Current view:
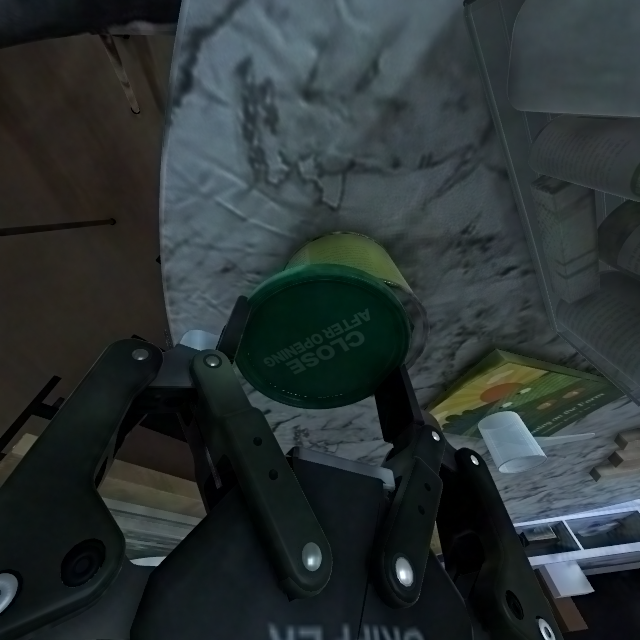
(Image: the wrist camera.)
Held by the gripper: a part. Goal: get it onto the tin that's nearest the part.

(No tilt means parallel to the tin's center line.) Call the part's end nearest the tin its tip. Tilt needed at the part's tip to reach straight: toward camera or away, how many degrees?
Toward, 4°
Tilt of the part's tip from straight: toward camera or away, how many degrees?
Away, 4°
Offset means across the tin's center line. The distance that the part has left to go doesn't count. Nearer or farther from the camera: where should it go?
farther
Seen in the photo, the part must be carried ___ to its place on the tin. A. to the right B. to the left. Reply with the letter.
A
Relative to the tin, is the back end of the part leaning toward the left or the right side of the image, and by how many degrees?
Toward the left side, 2 degrees
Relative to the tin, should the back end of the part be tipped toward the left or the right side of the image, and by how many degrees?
Toward the right side, 2 degrees
